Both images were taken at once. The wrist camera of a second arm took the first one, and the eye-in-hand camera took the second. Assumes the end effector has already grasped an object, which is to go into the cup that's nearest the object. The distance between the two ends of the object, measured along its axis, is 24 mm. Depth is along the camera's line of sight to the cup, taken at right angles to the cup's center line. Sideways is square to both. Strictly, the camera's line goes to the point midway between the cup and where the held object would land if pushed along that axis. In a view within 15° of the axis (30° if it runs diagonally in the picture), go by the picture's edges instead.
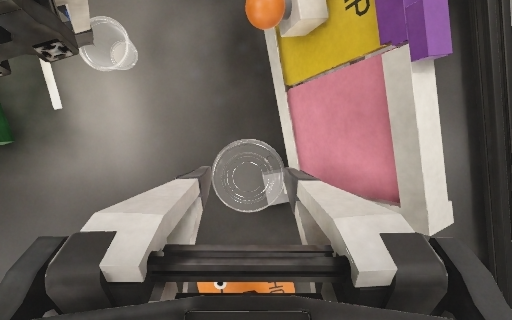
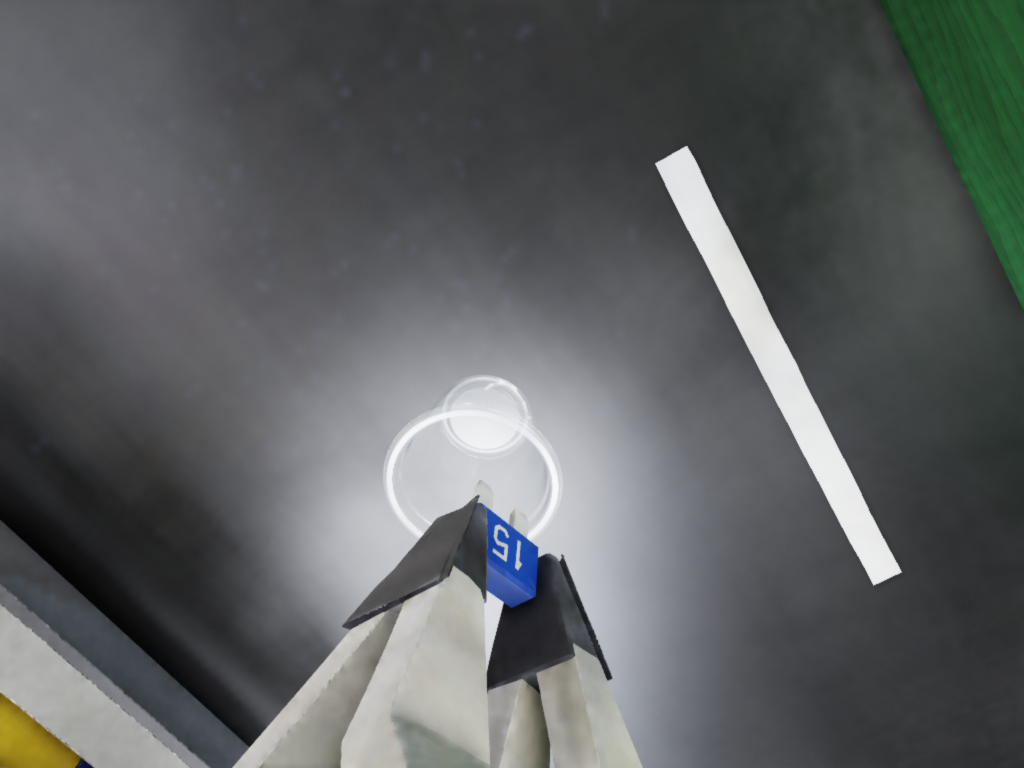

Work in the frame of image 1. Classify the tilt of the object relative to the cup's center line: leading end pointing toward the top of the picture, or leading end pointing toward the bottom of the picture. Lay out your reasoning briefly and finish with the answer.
Leading end at (91, 38)
10 mm back along its center line: (85, 31)
If it were straight, that would be at (83, 33)
The difference has a component of 2.9 px toward the top of the picture
At about 1.3 px/mm, that's 2.9 / 1.3 = 2.2 mm
Its rear end leans asin(2.2 / 10) = 13° that way, so its leading end points toward the bottom of the picture
=> Down

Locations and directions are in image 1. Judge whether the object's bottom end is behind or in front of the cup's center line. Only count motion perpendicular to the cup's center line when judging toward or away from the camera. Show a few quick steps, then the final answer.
Image 1: leading end at (91, 38), cup at (102, 43)
Image 2: leading end at (502, 497), cup at (472, 486)
Let g be the gap along the axis, d the offset away from image 1's camera, and s the offset downward in image 1
s ≈ 0.4 mm
In image 1 it looks 8.2 mm out along the axis: 0.53 g + 0.85 d = 8.2
In image 2 it looks 7.6 mm across the axis (right is positive): 1.0 d - 0.05 s = 7.6
Solving: g = 3.3 mm, d = 7.6 mm
=> Behind

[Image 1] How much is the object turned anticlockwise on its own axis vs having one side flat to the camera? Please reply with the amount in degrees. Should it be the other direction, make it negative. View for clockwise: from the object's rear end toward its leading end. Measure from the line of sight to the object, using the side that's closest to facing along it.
-23

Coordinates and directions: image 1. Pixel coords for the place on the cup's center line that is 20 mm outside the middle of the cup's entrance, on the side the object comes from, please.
(87, 35)

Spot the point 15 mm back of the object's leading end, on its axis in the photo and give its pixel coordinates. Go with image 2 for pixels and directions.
(496, 548)

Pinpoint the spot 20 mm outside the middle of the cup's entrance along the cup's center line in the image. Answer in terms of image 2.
(462, 539)

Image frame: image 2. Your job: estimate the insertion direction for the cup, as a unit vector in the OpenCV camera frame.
[0.05, -0.43, 0.90]

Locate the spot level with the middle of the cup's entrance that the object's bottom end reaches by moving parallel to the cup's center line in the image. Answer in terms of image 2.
(503, 489)

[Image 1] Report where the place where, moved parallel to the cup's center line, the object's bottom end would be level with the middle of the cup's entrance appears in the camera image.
(94, 39)
